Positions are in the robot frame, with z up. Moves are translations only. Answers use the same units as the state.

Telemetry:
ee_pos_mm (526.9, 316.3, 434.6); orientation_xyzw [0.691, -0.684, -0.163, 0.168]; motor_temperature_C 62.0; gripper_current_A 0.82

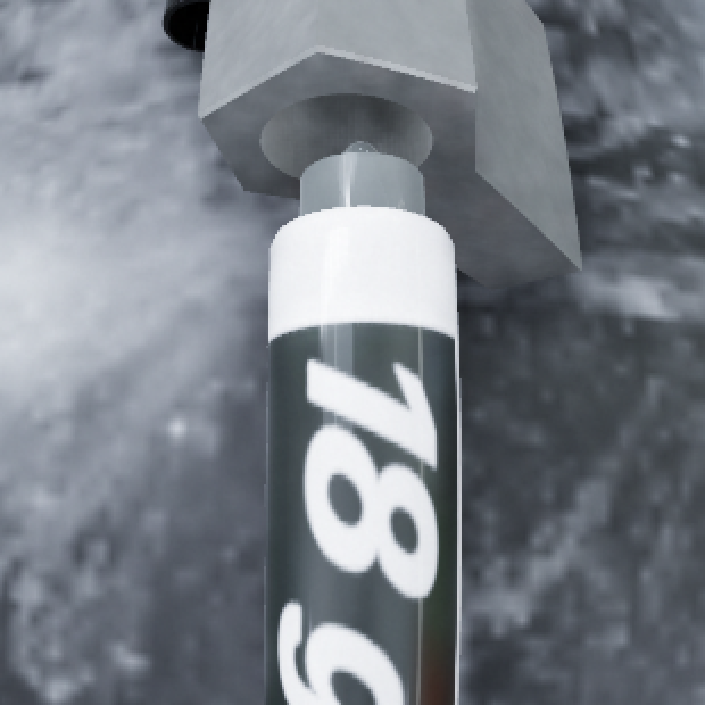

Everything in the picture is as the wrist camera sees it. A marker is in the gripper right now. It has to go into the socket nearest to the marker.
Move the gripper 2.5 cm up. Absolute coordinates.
(526.9, 316.3, 459.6)
